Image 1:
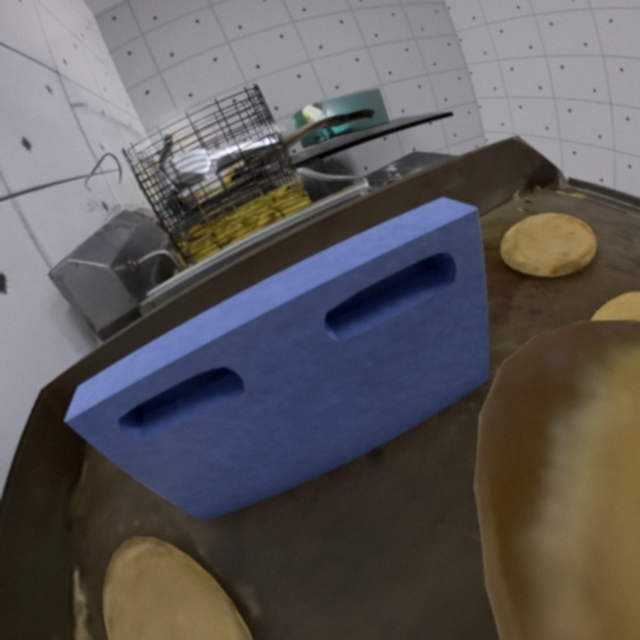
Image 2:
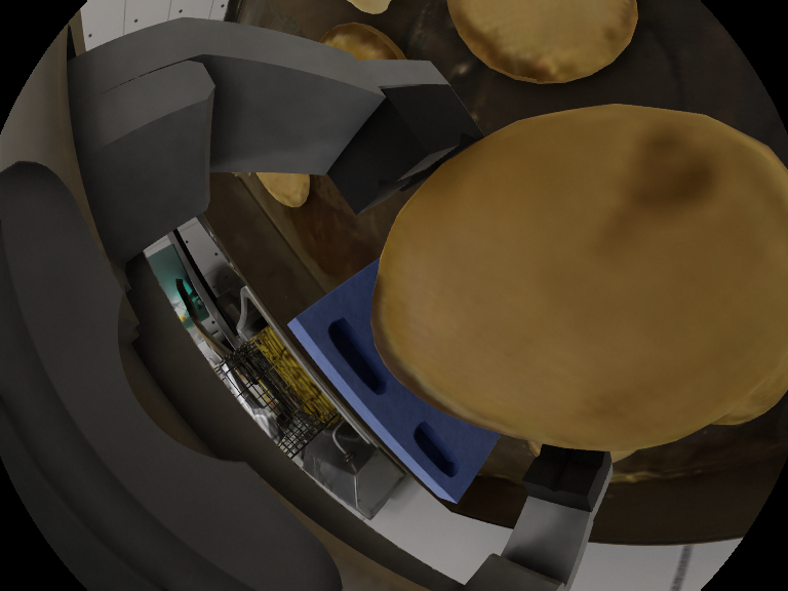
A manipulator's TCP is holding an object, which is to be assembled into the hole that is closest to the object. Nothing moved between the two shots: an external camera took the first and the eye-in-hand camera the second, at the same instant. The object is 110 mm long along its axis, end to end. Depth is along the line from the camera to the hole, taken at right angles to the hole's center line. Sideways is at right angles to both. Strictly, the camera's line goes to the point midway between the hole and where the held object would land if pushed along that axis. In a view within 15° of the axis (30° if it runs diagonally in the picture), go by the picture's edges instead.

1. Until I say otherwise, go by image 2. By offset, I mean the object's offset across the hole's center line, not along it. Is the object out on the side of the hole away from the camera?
No
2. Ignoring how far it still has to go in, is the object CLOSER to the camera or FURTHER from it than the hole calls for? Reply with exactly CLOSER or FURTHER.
CLOSER
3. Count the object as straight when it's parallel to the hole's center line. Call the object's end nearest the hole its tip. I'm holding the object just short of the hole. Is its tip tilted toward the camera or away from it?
Away from the camera.
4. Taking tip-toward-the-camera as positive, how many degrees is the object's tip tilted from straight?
-5 degrees
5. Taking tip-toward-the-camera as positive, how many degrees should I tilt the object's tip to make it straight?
5 degrees
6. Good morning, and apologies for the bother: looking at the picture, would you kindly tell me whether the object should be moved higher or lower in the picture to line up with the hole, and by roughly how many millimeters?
Higher, by 6 mm
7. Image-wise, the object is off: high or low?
Low
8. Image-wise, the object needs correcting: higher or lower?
Higher
